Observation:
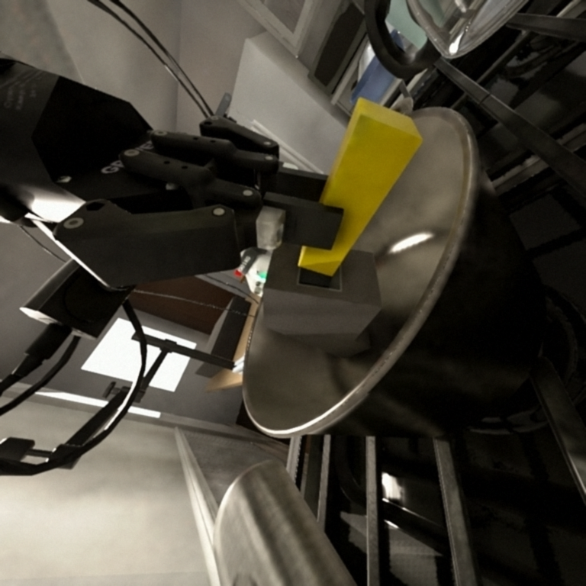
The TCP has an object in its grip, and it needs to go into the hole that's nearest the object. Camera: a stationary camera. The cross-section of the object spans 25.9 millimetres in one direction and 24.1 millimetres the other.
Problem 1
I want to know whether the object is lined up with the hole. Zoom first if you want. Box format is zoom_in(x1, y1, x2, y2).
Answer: zoom_in(200, 40, 450, 290)
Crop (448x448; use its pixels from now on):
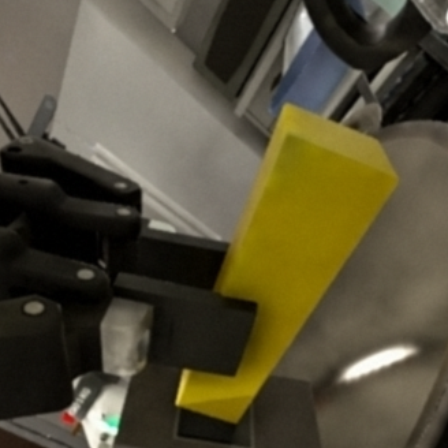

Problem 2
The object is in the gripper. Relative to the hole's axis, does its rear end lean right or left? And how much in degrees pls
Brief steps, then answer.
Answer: Leading end at [209, 391]
50 mm back along its center line: [270, 271]
If it were straight, that would be at [244, 262]
The difference has a component of 27.5 px right
At about 3.57 px/mm, that's 27.5 / 3.57 = 7.7 mm
Its rear end leans asin(7.7 / 50) = 9° that way, so its leading end points left
Final answer: right, 9°

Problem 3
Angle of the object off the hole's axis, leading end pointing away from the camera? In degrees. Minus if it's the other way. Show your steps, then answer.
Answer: If it were straight, the object would be seen about 48° from end-on
It's seen about 47° from end-on
Its rear end leans 48 - 47 = 1° closer to the camera, so its leading end points farther from the camera
Final answer: 1

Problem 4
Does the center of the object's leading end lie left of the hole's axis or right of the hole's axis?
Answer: left

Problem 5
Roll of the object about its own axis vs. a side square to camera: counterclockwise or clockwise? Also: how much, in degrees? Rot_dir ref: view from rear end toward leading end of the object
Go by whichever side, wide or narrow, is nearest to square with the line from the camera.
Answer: counterclockwise, 13°

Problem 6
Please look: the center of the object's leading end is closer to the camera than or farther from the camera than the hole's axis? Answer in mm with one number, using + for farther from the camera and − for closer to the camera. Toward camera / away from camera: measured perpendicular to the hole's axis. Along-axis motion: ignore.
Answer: 3.4

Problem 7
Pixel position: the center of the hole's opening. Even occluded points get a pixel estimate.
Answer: [215, 413]

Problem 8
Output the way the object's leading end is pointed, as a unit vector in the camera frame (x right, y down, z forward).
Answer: [-0.24, 0.53, 0.81]

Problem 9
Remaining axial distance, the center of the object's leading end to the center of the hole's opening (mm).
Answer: 7.7 mm

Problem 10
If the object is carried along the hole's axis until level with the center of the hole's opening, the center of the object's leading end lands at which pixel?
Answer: [206, 404]

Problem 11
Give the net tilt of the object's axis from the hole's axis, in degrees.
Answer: 9°
